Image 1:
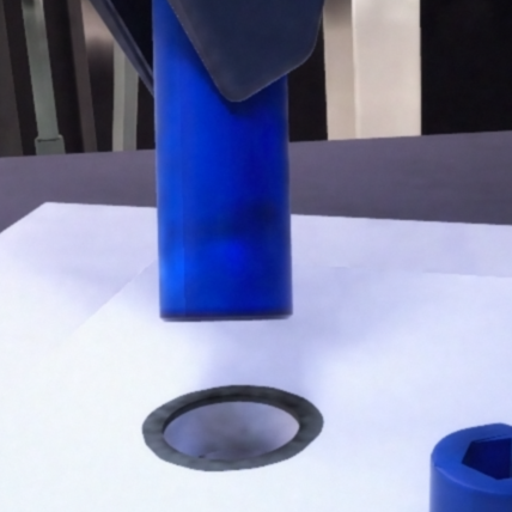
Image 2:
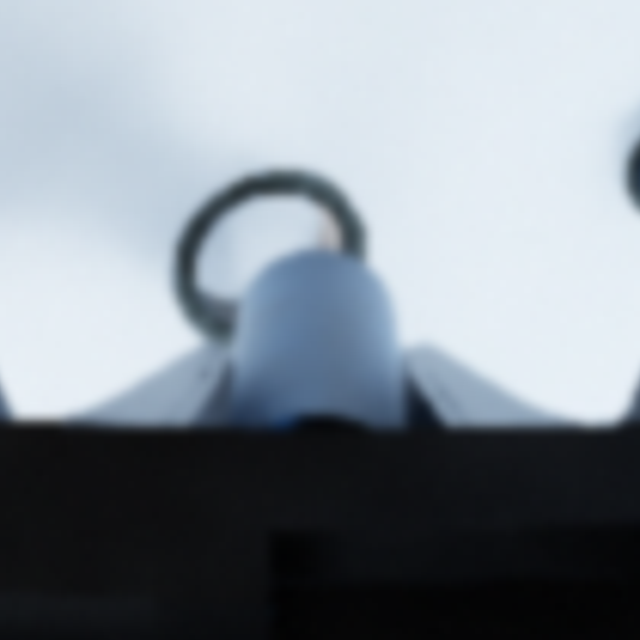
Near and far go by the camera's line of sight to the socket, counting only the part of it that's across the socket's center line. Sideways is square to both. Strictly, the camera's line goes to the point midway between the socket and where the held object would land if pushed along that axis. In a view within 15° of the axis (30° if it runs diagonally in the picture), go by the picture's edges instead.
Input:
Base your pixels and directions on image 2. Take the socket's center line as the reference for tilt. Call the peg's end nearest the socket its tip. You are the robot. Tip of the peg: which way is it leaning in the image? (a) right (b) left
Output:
a
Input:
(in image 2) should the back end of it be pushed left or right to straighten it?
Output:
right
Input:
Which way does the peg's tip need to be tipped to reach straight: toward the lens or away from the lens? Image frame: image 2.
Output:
Toward the lens, by 21°.
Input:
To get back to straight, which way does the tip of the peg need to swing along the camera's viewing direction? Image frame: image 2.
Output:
Toward the camera
